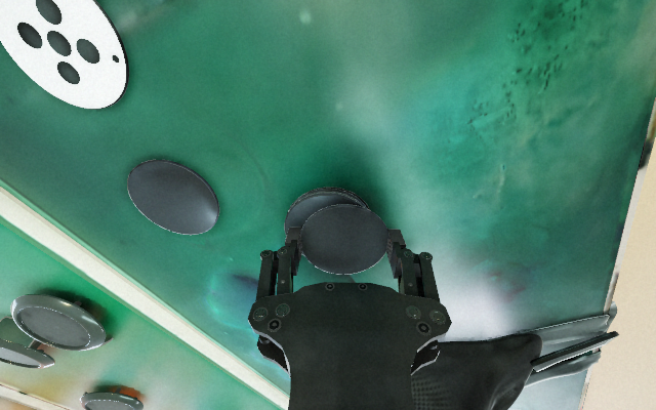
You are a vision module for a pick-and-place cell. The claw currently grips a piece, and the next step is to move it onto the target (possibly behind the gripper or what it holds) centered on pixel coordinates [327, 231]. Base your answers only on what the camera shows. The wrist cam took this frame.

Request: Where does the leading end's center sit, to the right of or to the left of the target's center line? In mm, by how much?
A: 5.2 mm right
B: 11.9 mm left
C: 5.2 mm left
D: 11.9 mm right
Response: D

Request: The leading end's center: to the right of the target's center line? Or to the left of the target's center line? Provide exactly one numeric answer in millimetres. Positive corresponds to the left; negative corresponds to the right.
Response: -11.9

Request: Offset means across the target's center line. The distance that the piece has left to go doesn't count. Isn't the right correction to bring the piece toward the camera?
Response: Yes

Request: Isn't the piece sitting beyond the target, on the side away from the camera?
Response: Yes
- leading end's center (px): (344, 241)
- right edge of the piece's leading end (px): (388, 242)
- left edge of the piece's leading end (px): (300, 240)
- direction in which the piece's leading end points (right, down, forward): [0.03, -0.53, 0.85]
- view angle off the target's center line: 40°
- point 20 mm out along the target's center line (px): (326, 251)
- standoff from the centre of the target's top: 4.1 mm
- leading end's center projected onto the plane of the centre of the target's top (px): (344, 237)
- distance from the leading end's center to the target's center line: 12.9 mm
